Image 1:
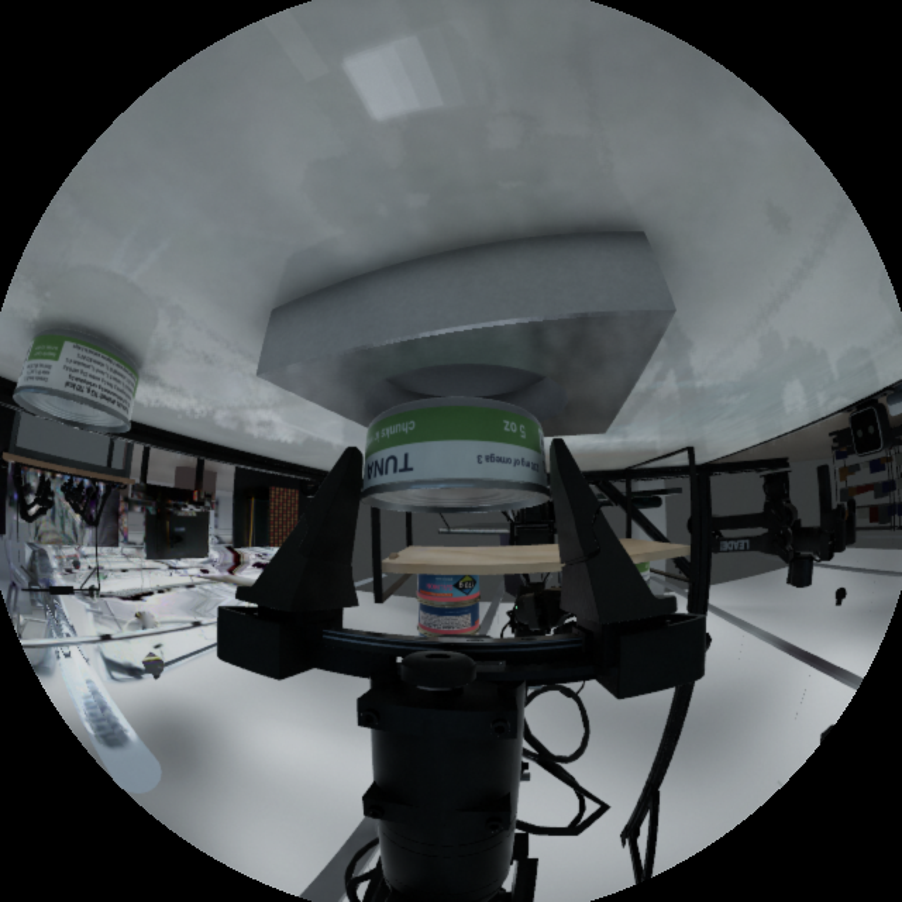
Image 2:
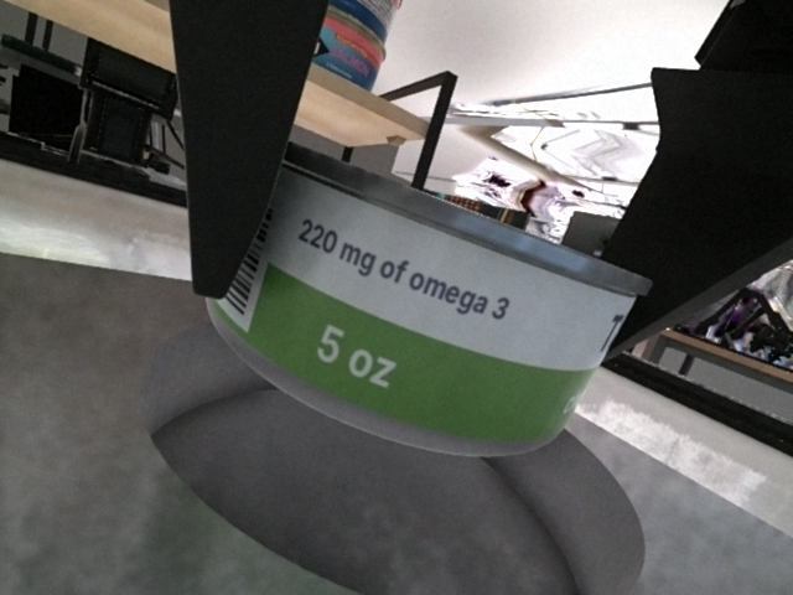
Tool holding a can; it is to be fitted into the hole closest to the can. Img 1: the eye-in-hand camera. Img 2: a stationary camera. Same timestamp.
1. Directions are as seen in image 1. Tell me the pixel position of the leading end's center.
(454, 431)

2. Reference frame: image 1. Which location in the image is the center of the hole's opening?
(465, 408)

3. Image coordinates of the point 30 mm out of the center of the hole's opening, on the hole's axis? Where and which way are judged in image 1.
(466, 479)

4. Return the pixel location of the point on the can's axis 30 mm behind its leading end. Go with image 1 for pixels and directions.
(455, 493)

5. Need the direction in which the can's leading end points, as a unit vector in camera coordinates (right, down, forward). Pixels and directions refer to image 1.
[-0.01, -0.96, 0.29]

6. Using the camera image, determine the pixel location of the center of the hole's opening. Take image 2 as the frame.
(399, 401)

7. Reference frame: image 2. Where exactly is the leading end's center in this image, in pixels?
(388, 342)

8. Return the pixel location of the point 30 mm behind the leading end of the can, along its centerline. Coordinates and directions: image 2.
(435, 223)

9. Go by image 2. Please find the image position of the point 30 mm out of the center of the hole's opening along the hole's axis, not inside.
(452, 251)

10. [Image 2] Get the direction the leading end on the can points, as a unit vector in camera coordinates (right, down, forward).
[-0.35, 0.90, 0.25]

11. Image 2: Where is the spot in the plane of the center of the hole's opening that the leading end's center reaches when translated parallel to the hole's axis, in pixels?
(382, 359)

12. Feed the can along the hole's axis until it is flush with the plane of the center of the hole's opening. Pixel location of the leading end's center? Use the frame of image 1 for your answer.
(454, 422)

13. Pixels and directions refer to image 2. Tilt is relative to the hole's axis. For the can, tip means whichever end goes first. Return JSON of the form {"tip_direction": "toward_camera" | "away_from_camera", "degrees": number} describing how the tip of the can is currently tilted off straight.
{"tip_direction": "away_from_camera", "degrees": 5}

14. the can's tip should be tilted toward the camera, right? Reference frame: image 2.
yes

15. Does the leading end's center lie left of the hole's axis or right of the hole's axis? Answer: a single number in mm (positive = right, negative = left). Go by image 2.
-6

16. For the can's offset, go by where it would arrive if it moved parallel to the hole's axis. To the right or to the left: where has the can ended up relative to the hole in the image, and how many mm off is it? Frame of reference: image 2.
To the left, 6 mm

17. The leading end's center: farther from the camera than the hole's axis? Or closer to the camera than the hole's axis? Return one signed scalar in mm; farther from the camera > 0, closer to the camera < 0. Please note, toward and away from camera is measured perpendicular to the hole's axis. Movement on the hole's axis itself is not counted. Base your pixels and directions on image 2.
21

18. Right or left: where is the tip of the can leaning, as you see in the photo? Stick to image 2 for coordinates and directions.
left

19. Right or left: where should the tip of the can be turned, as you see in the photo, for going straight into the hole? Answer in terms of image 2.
right

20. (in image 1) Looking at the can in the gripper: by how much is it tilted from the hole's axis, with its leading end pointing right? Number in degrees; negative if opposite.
-1

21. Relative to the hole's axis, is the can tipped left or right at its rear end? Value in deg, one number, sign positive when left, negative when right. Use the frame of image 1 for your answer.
-1
